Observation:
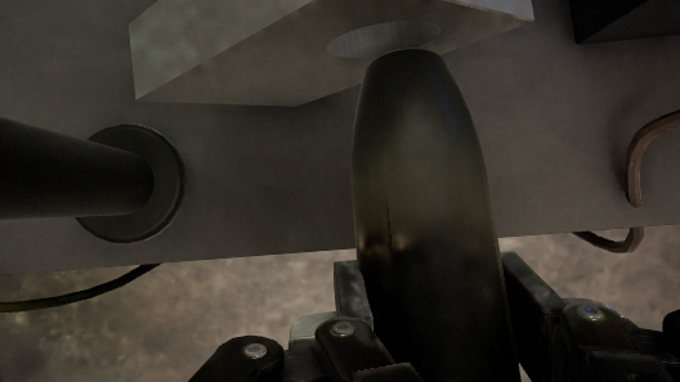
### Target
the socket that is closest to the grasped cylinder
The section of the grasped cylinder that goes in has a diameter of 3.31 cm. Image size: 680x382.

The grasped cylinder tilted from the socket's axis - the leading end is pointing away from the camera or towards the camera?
away
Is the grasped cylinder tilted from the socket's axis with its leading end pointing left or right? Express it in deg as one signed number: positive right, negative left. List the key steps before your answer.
Leading end at (404, 66)
50 mm back along its center line: (422, 222)
If it were straight, that would be at (427, 225)
The difference has a component of 5.0 px left
At about 3.46 px/mm, that's 5.0 / 3.46 = 1.4 mm
Its tail end leans asin(1.4 / 50) = 2° that way, so its leading end points right
Answer: 2
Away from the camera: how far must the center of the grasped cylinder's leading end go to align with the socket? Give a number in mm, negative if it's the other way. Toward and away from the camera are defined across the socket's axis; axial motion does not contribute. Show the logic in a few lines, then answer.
Leading end at (404, 66), socket at (383, 40)
Gap along the axis ≈ 6.4 mm
Pushed straight in, it lands at (401, 46)
Its miss has a component of 8.4 px away from the camera
Scale that way ≈ 0.89 px/mm
Offset = 8.4 / 0.89 = 9.4 mm
Answer: -9.4
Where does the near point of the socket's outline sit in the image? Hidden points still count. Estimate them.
(379, 23)
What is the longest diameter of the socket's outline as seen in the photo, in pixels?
115 px
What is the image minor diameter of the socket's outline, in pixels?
32 px
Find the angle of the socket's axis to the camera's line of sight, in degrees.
74°
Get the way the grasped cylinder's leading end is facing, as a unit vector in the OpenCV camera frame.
[-0.05, -0.94, 0.34]
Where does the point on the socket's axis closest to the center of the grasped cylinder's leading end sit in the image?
(386, 61)
